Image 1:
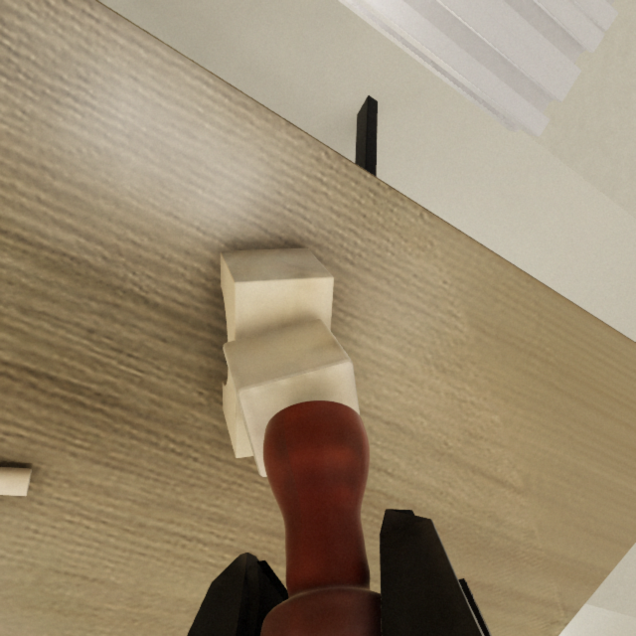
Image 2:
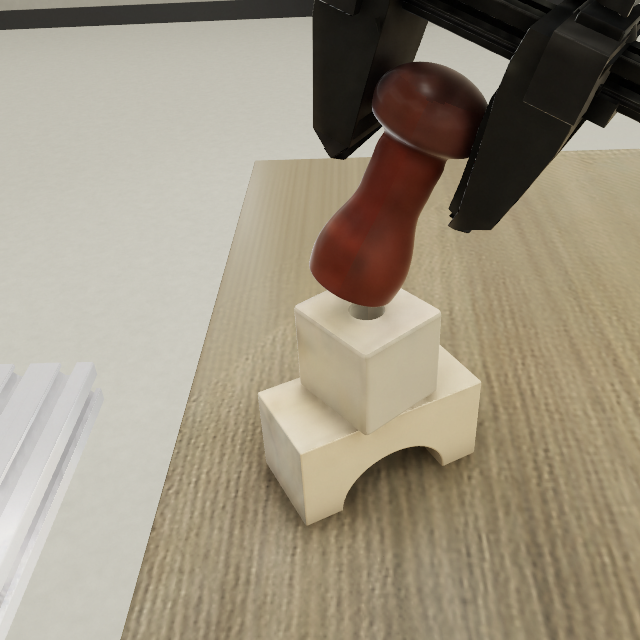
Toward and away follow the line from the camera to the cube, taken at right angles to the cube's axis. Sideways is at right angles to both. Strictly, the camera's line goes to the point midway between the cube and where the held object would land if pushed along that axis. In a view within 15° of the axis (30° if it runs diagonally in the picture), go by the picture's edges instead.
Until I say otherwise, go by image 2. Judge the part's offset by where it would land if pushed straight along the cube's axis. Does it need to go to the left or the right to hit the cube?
right
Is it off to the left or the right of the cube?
left
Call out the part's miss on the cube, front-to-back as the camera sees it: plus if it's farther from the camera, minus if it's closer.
-3 mm
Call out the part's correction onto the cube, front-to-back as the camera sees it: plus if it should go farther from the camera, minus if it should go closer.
+3 mm
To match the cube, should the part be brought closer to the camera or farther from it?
Farther
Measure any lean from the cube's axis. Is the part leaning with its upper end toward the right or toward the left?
Its upper end is leaning toward the right.
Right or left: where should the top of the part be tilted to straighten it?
left
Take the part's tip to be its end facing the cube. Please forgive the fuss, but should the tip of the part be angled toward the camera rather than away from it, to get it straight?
No
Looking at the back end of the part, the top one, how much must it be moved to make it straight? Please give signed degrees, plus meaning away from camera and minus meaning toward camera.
-3°
